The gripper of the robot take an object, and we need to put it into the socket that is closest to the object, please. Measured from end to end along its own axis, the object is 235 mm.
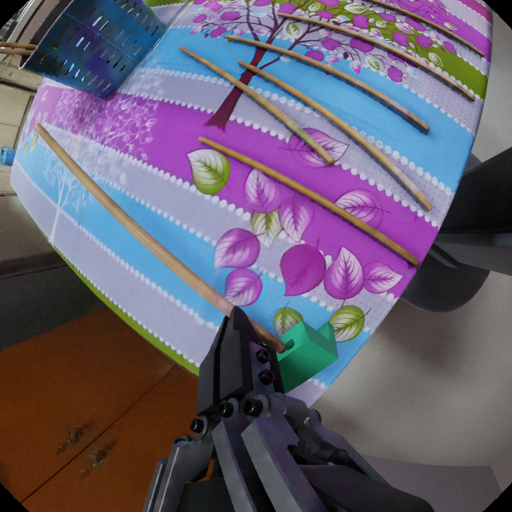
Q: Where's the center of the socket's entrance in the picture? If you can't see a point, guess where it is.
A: (289, 344)
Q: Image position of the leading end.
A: (284, 350)
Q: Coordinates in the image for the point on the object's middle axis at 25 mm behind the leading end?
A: (252, 326)
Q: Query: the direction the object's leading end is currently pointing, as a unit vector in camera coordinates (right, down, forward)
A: [0.75, 0.64, 0.13]
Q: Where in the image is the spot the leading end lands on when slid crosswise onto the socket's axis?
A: (276, 336)
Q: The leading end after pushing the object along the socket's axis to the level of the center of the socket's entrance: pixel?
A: (298, 358)
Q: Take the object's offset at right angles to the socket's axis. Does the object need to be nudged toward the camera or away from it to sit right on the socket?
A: Away from it
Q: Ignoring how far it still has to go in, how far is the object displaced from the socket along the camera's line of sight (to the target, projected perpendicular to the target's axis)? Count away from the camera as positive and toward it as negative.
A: -14.6 mm
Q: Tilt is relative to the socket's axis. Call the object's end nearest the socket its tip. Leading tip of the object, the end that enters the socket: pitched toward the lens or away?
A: Toward the lens
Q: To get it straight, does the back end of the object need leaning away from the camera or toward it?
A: Toward the camera
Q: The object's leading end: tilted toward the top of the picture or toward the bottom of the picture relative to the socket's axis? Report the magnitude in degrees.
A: Down, 4.1 degrees
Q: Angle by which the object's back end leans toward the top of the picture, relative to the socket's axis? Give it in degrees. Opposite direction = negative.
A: 4.1
